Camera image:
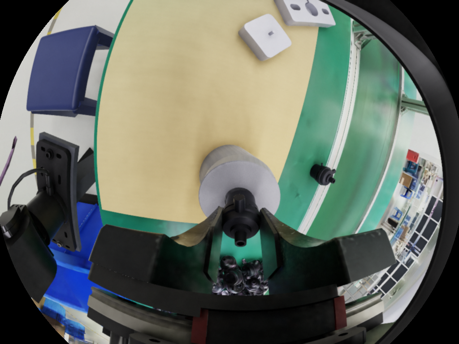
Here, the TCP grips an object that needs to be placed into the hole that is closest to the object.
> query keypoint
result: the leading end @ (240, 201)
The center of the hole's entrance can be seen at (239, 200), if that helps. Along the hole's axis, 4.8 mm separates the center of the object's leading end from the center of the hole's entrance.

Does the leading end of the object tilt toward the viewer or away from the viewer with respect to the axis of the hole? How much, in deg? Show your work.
Leading end at (240, 201)
50 mm back along its center line: (240, 243)
If it were straight, that would be at (240, 236)
The difference has a component of 7.8 px away from the viewer
At about 0.93 px/mm, that's 7.8 / 0.93 = 8.4 mm
Its back end leans asin(8.4 / 50) = 10° that way, so its leading end points toward the viewer
Answer: 10 deg toward
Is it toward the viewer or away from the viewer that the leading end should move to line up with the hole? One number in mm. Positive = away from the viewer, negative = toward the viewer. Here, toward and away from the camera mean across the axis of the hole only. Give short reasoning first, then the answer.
Leading end at (240, 201), hole at (239, 200)
Gap along the axis ≈ 4.8 mm
Pushed straight in, it lands at (240, 199)
Its miss has a component of 1.6 px toward the viewer
Scale that way ≈ 0.84 px/mm
Offset = 1.6 / 0.84 = 1.9 mm
Answer: 1.9
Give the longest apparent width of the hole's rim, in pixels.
29
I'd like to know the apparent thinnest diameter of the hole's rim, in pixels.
25
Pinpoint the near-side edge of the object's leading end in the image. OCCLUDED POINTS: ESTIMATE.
(241, 189)
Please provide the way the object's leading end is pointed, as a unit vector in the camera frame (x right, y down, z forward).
[0.06, -0.50, 0.86]
